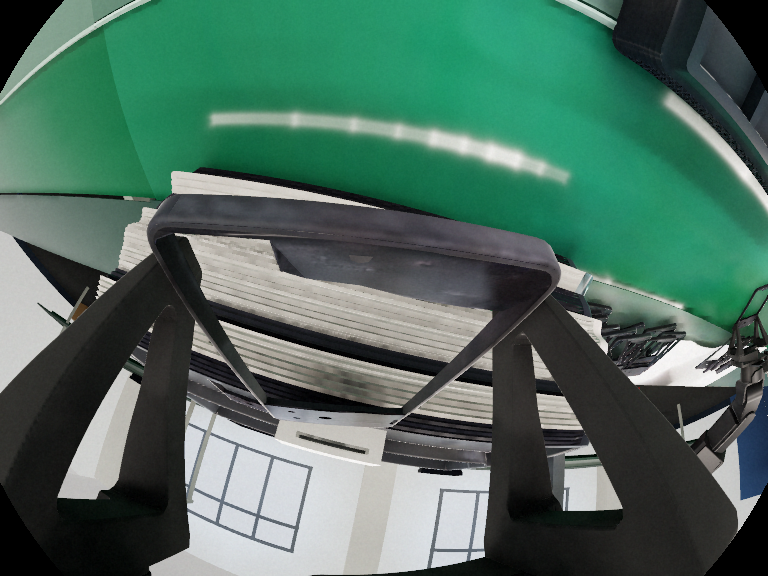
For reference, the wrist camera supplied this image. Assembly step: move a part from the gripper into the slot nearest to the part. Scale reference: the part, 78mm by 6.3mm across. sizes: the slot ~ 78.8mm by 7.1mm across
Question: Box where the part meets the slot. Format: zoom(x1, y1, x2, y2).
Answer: zoom(140, 110, 540, 510)
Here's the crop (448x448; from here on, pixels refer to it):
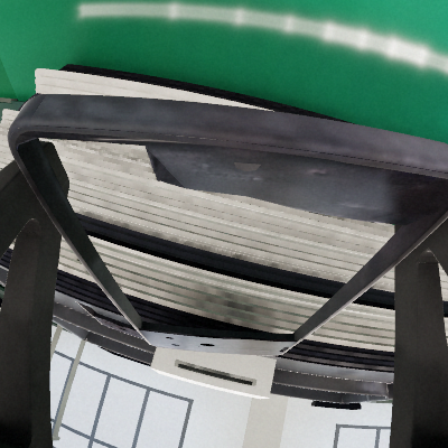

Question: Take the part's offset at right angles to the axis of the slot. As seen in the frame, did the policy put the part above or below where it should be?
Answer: Above

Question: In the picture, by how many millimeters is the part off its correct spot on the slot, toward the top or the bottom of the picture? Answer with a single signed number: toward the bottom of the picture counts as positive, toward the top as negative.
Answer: -4.5 mm

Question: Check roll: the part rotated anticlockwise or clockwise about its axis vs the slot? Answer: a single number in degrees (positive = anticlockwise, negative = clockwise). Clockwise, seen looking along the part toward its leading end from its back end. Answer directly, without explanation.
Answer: 10.6

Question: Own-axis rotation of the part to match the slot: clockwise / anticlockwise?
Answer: Clockwise

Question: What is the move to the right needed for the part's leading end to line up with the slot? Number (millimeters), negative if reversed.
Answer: 1.8

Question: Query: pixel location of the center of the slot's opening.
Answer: [215, 373]

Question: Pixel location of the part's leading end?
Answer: [216, 348]

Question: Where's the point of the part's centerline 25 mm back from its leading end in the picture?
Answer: [217, 340]

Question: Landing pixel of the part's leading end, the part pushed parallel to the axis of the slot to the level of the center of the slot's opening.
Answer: [213, 368]

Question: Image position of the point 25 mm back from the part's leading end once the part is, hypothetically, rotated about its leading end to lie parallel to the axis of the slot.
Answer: [216, 340]
